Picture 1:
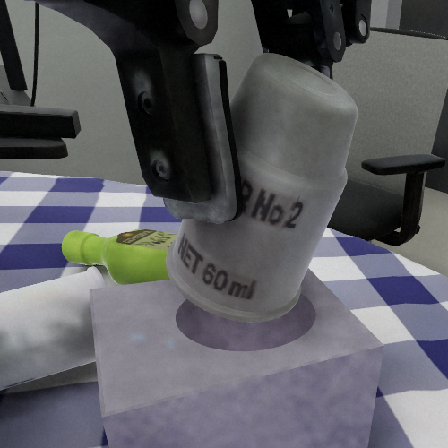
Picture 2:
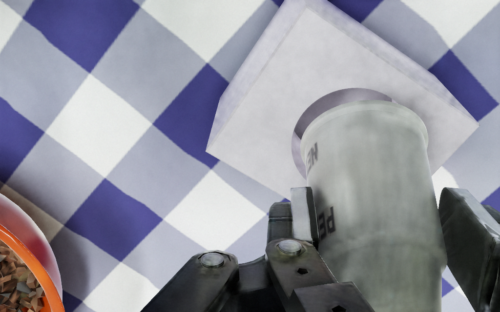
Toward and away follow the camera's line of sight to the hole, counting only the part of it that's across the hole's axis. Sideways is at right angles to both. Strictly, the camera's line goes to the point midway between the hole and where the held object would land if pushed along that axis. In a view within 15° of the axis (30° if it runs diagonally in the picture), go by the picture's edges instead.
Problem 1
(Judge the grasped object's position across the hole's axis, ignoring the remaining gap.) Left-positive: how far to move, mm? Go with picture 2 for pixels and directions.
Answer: 4.0 mm

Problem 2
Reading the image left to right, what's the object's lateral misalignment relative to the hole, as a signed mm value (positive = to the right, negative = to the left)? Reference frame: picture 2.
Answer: +4.0 mm

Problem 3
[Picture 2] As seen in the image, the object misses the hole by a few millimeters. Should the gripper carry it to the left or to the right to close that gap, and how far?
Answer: To the left, 4.0 mm

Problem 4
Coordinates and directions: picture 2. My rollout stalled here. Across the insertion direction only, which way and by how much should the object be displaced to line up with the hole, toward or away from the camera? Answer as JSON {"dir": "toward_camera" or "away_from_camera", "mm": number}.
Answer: {"dir": "away_from_camera", "mm": 5.2}

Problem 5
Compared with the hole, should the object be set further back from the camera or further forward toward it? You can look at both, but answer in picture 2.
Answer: Further back

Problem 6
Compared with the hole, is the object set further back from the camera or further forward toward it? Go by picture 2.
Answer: Further forward

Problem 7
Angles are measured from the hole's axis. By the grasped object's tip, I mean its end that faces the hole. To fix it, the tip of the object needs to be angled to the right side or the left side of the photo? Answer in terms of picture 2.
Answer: It needs to be angled to the left side.

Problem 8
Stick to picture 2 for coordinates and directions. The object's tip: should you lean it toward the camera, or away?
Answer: away
